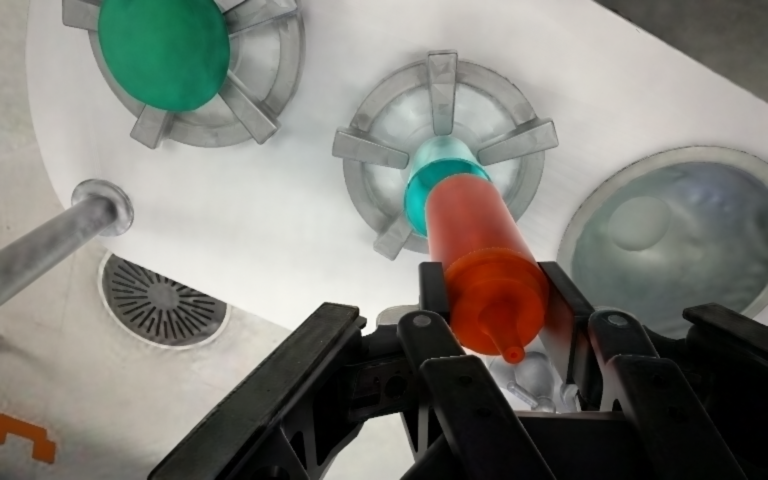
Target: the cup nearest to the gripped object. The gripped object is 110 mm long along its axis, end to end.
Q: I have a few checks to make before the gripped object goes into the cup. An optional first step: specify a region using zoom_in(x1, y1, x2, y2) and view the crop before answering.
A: zoom_in(330, 70, 740, 480)
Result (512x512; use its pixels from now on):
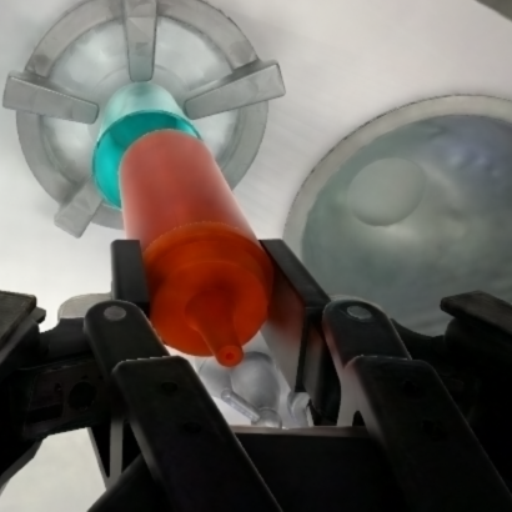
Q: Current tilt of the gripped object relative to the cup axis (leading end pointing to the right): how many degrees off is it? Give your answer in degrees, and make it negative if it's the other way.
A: 1
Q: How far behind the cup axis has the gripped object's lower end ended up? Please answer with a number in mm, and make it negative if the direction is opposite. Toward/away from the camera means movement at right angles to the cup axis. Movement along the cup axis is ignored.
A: -9
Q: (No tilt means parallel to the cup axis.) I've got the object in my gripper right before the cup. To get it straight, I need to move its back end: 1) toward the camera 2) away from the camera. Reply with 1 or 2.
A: 1
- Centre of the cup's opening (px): (149, 165)
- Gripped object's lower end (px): (166, 172)
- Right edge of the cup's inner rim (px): (204, 153)
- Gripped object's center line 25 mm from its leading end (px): (172, 203)
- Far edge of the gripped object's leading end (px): (174, 214)
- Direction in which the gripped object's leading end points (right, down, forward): [0.06, -0.45, 0.89]
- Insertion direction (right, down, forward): [0.05, -0.43, 0.90]
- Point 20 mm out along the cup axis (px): (152, 183)
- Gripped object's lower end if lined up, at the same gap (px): (155, 198)
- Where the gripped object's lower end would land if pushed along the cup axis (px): (158, 142)
